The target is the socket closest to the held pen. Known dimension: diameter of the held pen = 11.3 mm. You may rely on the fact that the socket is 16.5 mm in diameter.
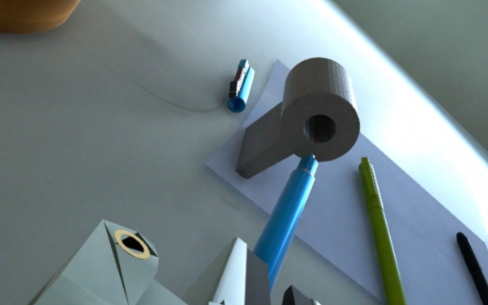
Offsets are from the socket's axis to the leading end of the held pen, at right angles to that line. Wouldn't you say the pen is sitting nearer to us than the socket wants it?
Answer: No
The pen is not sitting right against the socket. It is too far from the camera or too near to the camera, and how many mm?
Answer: Too far from the camera, by 8.9 mm.
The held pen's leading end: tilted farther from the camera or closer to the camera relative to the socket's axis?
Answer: Farther
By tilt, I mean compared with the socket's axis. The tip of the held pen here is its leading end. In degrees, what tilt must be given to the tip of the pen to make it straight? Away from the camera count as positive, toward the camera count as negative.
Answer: -6°
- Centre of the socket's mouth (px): (319, 129)
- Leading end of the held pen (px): (312, 155)
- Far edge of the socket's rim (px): (320, 143)
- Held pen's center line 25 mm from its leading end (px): (301, 180)
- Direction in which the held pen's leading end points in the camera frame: [0.19, -0.42, 0.89]
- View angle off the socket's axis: 29°
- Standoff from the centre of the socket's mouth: 1.12 cm
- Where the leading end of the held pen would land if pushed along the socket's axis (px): (312, 144)
